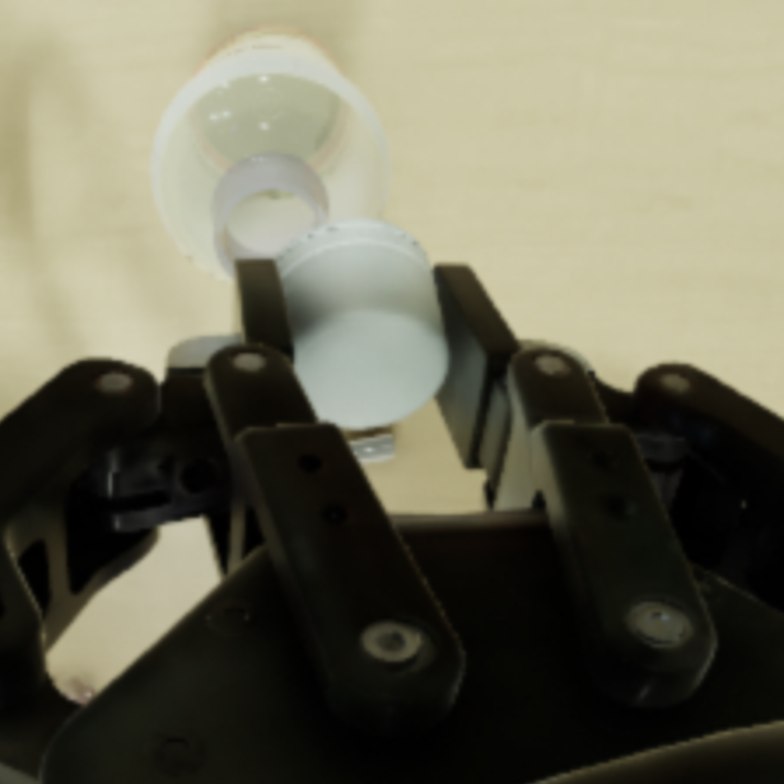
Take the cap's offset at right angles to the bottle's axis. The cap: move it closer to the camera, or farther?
Closer
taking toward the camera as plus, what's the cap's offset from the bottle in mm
-3.6 mm
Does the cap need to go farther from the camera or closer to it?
Closer to the camera, by 3.6 mm.
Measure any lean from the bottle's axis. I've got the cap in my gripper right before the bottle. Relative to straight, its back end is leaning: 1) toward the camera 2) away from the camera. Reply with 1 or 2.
2
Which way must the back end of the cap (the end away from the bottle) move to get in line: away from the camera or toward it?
Toward it
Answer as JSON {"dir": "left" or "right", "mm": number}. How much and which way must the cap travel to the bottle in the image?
{"dir": "left", "mm": 13.7}
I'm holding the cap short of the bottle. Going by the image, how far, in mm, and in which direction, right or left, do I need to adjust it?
13.7 mm, left
